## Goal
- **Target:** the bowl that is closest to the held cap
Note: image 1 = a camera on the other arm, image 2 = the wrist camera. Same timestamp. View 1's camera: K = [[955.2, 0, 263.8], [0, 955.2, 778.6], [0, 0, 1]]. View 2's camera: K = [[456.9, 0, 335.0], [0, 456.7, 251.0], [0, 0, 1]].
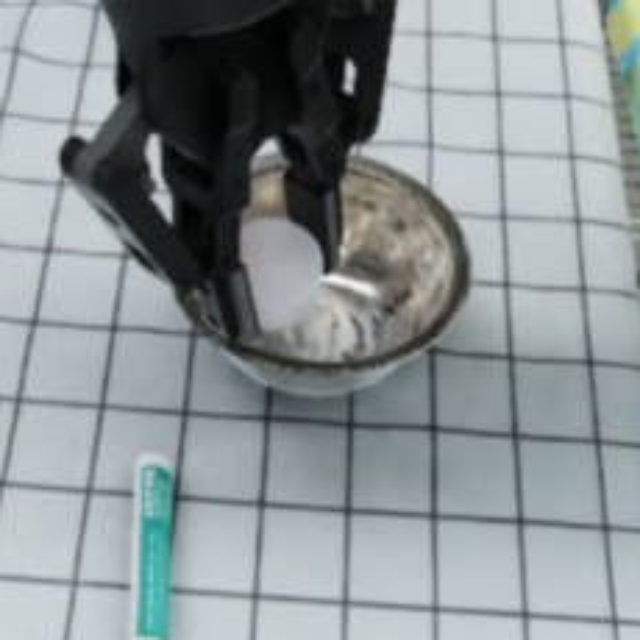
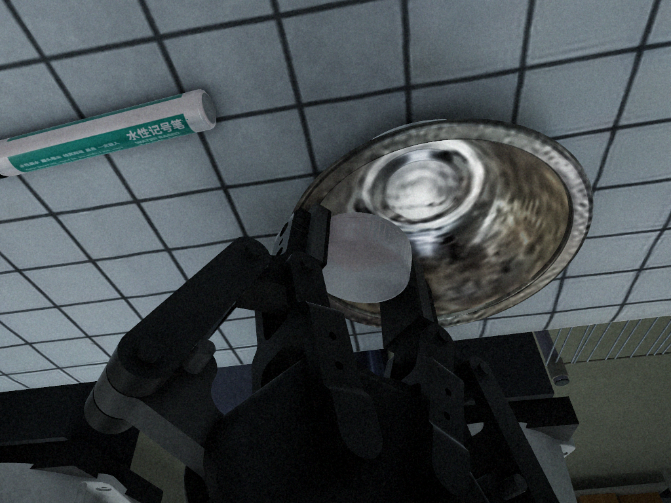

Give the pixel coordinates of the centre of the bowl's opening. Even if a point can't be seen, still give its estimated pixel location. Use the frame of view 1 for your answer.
(320,257)

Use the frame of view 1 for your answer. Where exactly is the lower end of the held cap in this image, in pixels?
(270,286)

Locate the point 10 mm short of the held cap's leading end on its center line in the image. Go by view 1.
(271,269)

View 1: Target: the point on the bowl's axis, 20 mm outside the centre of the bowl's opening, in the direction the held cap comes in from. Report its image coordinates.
(324,215)

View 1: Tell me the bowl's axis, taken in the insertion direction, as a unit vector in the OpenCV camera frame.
[-0.03, 0.36, 0.93]

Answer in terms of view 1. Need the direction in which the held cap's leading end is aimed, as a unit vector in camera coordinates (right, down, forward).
[-0.02, 0.16, 0.99]

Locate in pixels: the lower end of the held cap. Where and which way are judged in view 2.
(362,247)

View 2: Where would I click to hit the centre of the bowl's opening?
(432,252)

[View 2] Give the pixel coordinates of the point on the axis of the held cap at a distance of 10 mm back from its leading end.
(358,265)

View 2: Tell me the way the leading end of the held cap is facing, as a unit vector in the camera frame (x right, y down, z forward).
[0.18, -0.75, 0.64]

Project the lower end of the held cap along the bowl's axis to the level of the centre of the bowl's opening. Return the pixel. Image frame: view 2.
(360,230)

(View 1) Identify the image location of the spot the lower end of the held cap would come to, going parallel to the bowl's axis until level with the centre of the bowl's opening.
(270,305)

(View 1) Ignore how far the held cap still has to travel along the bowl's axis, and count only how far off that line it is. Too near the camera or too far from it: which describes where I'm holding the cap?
Too near the camera.

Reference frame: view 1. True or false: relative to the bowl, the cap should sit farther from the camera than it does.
True

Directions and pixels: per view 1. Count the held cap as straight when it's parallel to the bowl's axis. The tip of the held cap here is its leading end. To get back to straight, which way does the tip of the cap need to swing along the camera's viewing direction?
Toward the camera

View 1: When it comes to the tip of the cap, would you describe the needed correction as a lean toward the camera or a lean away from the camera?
Toward

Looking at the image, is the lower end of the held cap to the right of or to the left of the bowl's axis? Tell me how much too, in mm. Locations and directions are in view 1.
left, 20.0 mm

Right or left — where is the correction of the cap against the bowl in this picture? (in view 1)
Right

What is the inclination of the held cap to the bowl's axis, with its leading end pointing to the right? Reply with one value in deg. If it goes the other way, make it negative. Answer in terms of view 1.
0

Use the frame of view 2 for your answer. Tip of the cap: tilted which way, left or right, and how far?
12° to the right

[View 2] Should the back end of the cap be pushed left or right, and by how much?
Right, 12°
